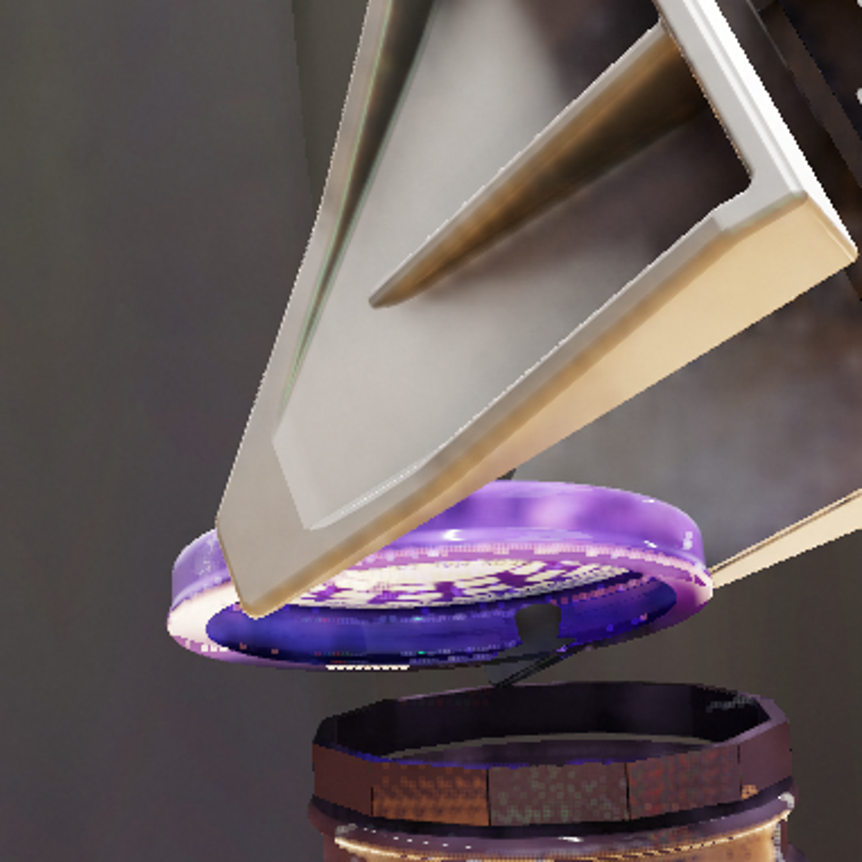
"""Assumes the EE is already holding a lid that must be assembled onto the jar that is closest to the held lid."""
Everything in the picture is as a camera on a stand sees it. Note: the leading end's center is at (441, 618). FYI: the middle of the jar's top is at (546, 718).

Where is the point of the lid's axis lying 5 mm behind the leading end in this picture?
(438, 577)
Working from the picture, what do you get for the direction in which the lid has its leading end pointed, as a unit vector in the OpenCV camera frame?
[0.06, 0.88, -0.46]
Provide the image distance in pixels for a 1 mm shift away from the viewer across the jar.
1.4
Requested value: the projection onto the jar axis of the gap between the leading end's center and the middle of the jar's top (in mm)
14.1 mm
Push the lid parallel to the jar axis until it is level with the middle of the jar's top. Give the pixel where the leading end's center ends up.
(447, 737)
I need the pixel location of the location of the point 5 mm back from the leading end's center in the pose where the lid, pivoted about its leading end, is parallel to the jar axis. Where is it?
(439, 576)
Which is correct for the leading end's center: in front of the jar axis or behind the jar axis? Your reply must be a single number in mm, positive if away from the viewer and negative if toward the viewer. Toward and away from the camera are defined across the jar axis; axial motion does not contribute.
-9.7
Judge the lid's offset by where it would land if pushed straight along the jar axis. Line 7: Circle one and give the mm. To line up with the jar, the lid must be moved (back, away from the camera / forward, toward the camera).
Back, away from the camera, 9.7 mm
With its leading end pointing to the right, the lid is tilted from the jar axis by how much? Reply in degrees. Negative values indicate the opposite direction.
+1
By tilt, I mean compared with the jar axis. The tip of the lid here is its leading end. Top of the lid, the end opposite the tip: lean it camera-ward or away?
Camera-ward
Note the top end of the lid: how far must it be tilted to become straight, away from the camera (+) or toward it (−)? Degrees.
-19°
